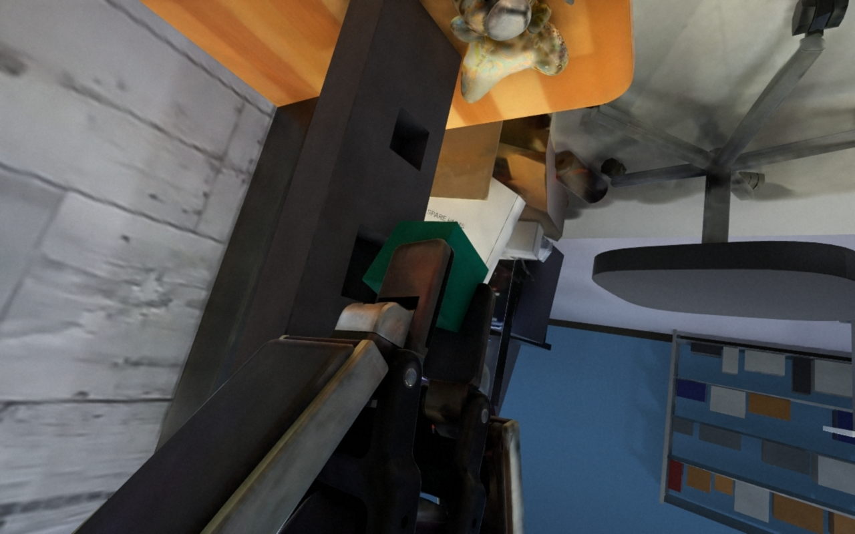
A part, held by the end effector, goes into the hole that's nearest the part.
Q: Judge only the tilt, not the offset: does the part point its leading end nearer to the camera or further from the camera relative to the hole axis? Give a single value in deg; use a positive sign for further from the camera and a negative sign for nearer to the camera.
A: +1
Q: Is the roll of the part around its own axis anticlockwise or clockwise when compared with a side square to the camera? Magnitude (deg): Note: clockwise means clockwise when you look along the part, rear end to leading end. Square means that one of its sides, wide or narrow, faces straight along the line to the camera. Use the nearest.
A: clockwise, 30 degrees
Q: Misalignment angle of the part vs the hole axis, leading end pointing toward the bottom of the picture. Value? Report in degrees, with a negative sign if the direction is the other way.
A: -4
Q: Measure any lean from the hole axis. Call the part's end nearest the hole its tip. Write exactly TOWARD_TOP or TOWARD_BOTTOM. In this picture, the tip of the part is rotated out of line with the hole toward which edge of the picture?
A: TOWARD_TOP
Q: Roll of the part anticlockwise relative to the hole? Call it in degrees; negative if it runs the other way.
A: -19
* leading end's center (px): [401, 270]
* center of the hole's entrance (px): [377, 269]
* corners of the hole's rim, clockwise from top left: [360, 223], [408, 248], [393, 311], [340, 295]
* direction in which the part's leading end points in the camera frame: [-0.74, -0.10, 0.66]
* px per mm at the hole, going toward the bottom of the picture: 2.3
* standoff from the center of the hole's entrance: 14.8 mm
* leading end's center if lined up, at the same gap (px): [401, 270]
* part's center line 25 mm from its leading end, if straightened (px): [450, 273]
